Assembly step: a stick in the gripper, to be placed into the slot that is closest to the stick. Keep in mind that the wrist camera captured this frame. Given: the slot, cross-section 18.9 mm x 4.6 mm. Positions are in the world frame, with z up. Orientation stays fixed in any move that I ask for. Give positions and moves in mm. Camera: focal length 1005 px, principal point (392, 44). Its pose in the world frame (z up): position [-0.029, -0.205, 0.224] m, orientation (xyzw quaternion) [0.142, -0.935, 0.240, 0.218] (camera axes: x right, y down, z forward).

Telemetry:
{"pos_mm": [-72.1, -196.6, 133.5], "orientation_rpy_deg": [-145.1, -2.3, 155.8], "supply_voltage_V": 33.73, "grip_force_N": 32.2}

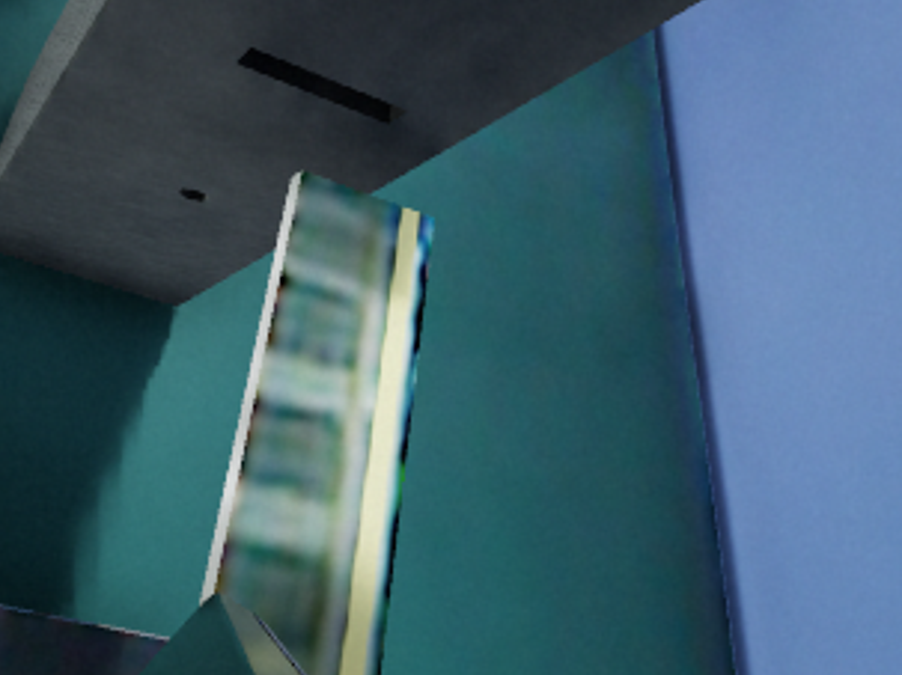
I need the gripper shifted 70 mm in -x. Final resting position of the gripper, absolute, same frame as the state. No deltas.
[-142.1, -196.6, 133.5]
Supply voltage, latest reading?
33.73 V
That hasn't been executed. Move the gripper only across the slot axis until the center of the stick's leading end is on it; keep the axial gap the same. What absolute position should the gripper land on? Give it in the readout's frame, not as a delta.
[-62.6, -196.6, 138.6]
